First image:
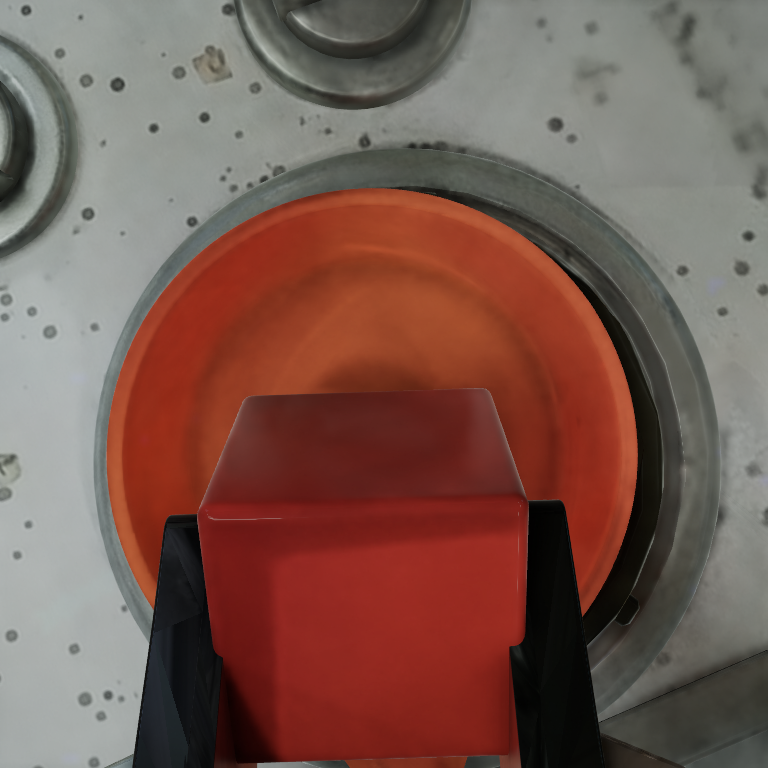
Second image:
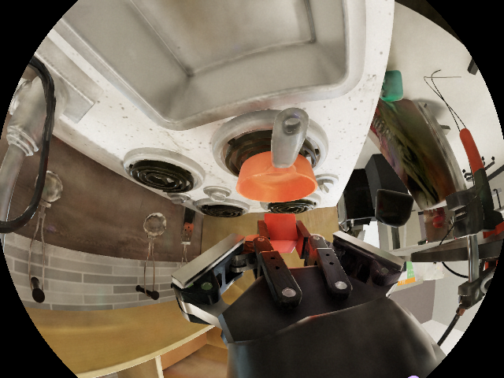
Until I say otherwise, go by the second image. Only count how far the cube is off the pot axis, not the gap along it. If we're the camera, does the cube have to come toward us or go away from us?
away from us
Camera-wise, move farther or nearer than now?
Farther
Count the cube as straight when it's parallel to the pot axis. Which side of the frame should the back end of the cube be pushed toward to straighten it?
Left
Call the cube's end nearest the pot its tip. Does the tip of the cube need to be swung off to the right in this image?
Yes.
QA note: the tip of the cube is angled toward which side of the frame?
Left
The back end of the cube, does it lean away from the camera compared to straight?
No
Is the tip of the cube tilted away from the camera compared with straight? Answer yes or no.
yes
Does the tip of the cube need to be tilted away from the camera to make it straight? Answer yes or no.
no
